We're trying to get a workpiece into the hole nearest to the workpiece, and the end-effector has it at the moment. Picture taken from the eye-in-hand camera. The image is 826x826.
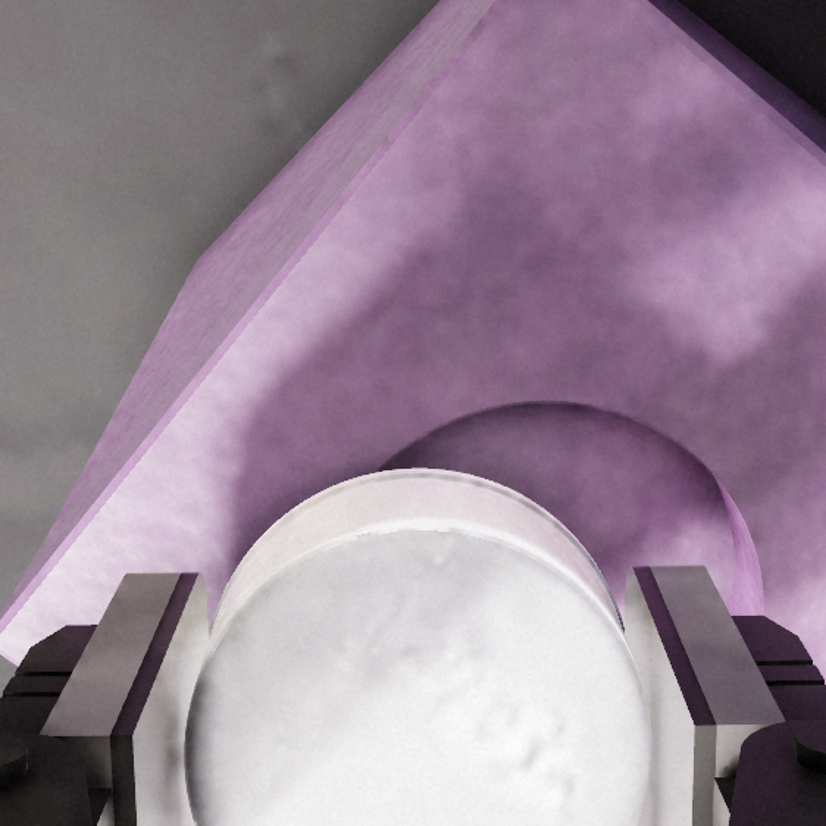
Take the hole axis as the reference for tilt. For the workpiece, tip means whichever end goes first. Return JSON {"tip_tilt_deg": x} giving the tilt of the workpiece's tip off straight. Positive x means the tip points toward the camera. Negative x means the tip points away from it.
{"tip_tilt_deg": -7}
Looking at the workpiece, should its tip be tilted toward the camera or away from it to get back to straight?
toward
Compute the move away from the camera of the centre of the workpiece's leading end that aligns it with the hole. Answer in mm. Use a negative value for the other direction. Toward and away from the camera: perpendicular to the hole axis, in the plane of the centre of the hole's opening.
-1.2
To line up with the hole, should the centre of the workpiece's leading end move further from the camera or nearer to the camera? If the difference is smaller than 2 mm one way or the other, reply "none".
none
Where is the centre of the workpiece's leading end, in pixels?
[417, 677]
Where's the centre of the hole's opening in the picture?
[539, 620]
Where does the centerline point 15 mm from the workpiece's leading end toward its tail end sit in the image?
[419, 726]
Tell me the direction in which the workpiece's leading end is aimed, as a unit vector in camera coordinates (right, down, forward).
[-0.04, -0.09, 1.00]
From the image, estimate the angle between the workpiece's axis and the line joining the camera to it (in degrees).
16
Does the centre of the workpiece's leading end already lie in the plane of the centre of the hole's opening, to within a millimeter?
no
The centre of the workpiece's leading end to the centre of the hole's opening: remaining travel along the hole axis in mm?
6.3 mm
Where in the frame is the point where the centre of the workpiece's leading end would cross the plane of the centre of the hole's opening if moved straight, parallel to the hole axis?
[415, 651]
